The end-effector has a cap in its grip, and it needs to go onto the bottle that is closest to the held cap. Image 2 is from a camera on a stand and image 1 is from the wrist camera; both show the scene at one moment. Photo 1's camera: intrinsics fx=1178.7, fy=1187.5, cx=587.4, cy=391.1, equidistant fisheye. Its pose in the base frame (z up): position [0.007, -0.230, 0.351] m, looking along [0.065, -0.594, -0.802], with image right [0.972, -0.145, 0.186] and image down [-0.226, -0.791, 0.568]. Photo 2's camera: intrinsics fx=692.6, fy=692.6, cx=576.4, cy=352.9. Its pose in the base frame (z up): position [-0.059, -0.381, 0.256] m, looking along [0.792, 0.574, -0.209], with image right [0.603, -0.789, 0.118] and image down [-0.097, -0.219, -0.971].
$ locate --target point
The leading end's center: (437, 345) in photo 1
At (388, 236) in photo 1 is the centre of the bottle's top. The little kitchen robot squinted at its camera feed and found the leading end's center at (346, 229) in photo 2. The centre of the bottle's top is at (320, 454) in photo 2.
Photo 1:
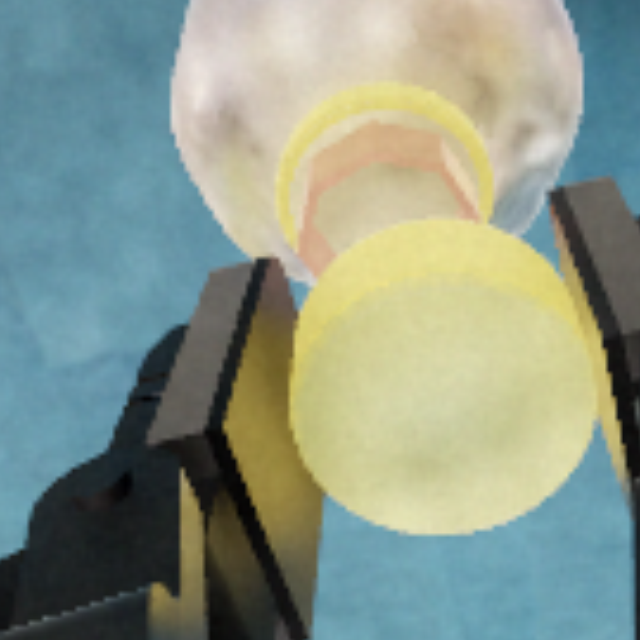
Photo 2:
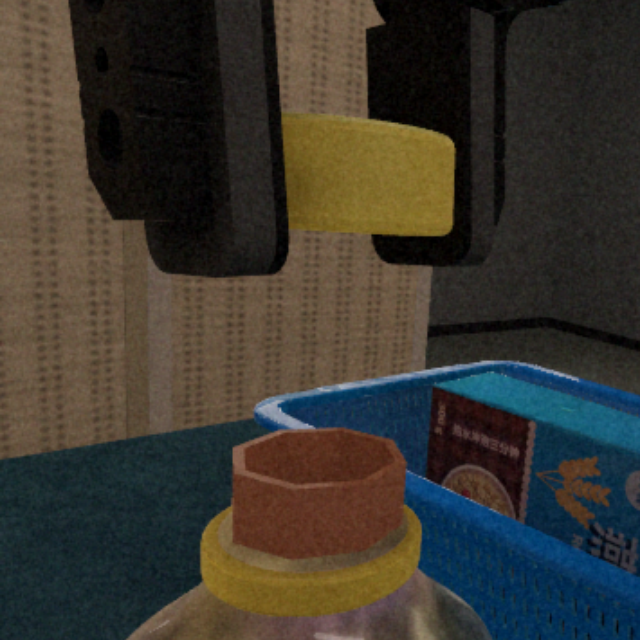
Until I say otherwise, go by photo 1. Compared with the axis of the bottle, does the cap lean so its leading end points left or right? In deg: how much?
1° right
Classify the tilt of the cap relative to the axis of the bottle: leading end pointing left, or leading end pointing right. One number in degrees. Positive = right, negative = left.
1
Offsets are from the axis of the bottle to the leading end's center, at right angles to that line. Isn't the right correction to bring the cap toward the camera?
No
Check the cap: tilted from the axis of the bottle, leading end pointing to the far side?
yes
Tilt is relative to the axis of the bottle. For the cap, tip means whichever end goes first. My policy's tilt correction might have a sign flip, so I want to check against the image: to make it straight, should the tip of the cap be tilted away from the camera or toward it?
The tip should be tilted toward the camera.
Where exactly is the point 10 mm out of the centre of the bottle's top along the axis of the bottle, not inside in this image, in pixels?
(391, 274)
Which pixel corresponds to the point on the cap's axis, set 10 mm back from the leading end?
(443, 396)
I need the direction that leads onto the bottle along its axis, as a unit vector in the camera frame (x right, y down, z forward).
[-0.19, -0.57, 0.80]
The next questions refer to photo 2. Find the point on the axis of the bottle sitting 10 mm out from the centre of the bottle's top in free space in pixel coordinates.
(323, 387)
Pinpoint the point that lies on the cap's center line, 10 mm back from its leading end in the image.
(346, 156)
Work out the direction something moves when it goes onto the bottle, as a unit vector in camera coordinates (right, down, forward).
[-0.12, 0.97, 0.21]
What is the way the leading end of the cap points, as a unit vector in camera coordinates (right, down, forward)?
[-0.07, 0.98, 0.18]
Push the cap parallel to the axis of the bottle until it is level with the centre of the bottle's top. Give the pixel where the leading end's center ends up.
(336, 442)
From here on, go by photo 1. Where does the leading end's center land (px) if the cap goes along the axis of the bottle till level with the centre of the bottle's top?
(417, 209)
